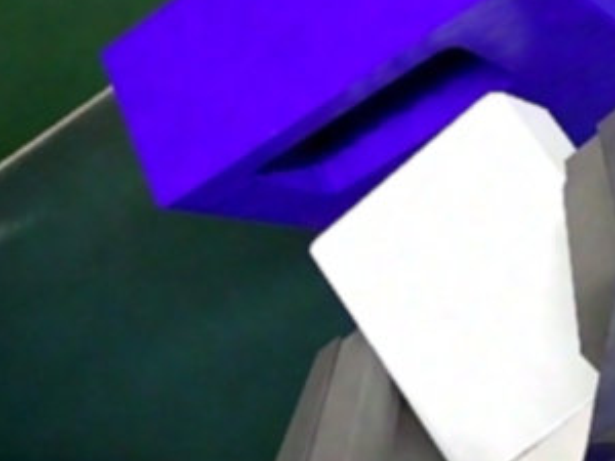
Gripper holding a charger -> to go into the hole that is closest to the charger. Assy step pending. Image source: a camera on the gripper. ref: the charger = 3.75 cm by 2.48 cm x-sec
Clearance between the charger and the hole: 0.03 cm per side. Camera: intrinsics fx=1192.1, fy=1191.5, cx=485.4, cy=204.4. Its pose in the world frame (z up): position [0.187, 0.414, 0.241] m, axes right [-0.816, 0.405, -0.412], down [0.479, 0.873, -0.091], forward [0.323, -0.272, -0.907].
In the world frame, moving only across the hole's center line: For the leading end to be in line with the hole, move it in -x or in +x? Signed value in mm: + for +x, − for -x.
1.6
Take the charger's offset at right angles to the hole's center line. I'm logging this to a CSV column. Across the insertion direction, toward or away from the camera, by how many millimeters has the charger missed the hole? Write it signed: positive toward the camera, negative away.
-2.3
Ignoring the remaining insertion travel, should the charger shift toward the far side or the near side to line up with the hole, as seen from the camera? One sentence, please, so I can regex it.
It should shift toward the near side.
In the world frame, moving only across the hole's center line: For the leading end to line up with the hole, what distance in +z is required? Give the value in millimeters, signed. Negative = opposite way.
3.1
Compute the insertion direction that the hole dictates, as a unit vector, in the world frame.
[0.00, -1.00, 0.00]
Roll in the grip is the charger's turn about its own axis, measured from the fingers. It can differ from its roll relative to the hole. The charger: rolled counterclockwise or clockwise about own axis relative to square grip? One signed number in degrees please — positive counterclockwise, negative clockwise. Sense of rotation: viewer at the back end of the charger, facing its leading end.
0
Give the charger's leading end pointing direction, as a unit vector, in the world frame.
[0.16, -0.98, 0.08]
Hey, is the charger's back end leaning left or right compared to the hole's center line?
Right
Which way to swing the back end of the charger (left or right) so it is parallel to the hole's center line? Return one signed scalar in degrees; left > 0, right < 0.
10
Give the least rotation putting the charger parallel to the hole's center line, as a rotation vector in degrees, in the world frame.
[4, 0, -9]
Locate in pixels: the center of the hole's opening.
(387, 126)
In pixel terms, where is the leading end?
(428, 176)
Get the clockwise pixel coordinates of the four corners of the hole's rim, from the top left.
(242, 178), (452, 42), (523, 77), (334, 195)
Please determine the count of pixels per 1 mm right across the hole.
6.6
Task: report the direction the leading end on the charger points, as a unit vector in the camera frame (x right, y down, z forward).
[-0.56, -0.79, 0.25]
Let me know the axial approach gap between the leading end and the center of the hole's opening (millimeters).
9.2 mm
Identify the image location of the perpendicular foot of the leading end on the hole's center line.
(410, 178)
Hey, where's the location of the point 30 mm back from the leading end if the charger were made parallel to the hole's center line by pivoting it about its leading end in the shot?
(510, 356)
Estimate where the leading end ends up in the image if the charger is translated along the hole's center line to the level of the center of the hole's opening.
(405, 124)
